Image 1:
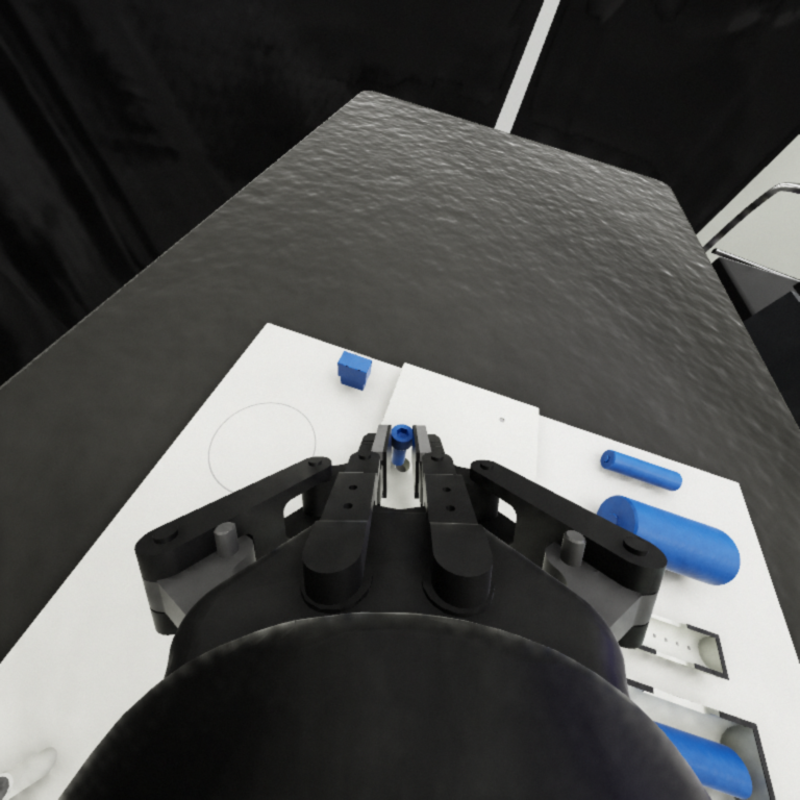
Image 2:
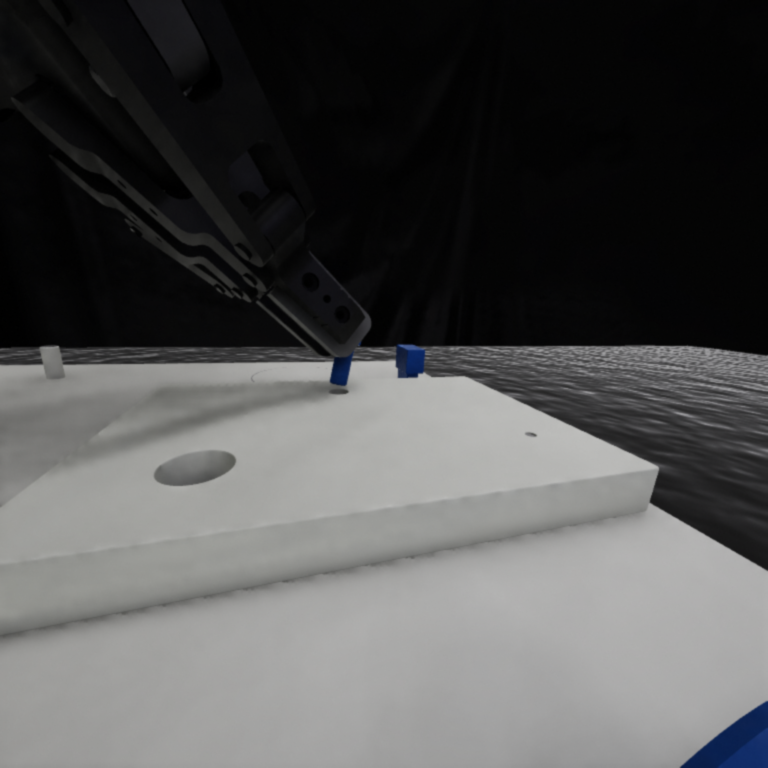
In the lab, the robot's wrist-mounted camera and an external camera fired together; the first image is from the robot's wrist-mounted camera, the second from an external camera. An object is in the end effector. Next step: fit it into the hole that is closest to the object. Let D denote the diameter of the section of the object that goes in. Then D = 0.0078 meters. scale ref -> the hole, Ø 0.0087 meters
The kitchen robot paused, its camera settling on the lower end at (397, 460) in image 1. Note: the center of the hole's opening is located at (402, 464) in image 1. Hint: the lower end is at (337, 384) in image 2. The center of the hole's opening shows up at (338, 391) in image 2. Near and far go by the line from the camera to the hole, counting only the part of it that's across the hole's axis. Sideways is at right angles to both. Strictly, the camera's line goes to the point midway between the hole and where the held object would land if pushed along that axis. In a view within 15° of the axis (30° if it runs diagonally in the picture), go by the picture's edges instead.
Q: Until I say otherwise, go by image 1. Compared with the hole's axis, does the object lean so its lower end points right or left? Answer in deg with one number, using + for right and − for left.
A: 8.6

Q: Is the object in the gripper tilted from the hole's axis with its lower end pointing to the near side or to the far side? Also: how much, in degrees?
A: near side, 11.2°
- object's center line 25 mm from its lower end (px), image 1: (402, 434)
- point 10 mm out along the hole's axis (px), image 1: (405, 458)
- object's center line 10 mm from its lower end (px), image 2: (342, 362)
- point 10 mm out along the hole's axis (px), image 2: (338, 369)
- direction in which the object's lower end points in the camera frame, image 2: [-0.21, 0.97, 0.08]
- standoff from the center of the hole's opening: 2.3 mm
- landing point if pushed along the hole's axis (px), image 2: (337, 389)
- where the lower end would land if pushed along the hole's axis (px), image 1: (397, 462)
